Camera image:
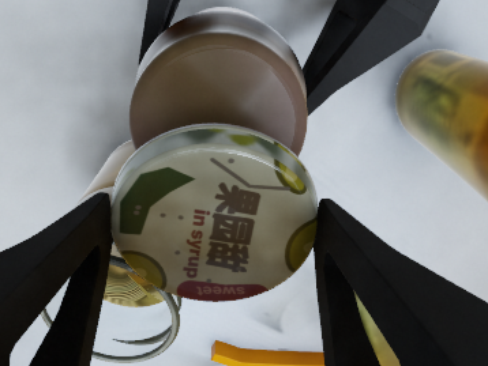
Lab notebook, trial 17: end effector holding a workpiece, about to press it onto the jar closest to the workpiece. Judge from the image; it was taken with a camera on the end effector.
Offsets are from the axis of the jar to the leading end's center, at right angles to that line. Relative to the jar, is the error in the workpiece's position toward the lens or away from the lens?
Away from the lens

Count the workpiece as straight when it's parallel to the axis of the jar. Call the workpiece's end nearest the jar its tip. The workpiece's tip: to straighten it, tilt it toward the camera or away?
Away, by 9°.

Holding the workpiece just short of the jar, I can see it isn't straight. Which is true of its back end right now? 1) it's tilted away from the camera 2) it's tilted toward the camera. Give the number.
1
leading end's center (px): (214, 214)
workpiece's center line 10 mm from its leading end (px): (213, 237)
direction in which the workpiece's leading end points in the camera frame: [0.06, -0.40, 0.91]
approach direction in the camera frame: [0.07, -0.25, 0.96]
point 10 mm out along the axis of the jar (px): (216, 139)
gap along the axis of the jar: 8 mm
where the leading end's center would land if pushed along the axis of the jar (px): (215, 200)
